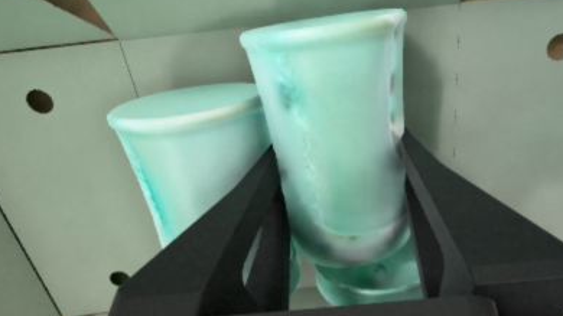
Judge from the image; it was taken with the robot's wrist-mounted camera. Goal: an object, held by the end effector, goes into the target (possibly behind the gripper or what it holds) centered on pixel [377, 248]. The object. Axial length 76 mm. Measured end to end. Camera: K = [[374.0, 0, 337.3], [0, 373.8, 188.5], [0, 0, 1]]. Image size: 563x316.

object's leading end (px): (351, 229)
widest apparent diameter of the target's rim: 122 px
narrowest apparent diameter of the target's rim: 72 px
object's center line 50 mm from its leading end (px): (333, 105)
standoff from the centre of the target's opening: 8 mm
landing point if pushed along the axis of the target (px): (353, 246)
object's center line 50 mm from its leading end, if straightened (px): (336, 104)

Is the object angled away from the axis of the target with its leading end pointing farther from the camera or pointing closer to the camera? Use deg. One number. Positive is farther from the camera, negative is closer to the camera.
1

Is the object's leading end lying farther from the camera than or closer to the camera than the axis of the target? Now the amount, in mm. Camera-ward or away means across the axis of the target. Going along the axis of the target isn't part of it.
farther, 3 mm

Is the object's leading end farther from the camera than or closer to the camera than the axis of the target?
farther
